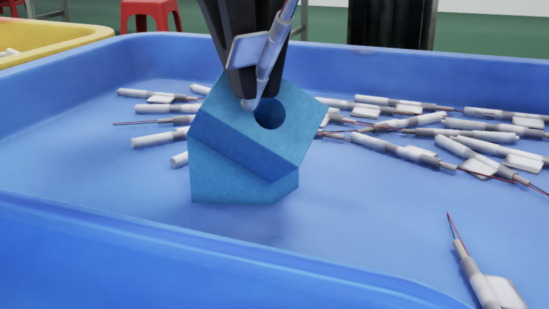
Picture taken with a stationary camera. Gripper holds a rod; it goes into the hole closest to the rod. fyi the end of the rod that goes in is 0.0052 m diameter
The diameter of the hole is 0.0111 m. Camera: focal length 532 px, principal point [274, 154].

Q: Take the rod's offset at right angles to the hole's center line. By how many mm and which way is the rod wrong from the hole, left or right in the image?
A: 8.0 mm left
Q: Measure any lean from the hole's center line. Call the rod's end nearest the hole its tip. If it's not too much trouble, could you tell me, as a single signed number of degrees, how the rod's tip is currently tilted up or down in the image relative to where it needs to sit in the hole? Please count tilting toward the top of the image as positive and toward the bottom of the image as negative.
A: -8°
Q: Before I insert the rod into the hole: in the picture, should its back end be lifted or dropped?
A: Dropped
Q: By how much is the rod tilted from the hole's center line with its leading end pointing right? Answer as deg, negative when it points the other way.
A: 3
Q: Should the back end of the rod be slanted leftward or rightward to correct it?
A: It should be slanted rightward.
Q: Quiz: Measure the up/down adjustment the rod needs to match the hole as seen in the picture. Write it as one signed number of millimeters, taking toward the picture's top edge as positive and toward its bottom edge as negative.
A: -1.4 mm
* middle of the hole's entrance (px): [269, 113]
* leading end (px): [248, 104]
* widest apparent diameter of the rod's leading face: 16 px
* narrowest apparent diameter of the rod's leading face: 14 px
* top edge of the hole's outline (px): [269, 97]
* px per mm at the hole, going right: 2.9
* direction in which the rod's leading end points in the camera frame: [-0.22, 0.35, 0.91]
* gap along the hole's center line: 0.0033 m
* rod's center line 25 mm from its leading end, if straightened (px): [270, 76]
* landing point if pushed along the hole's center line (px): [246, 107]
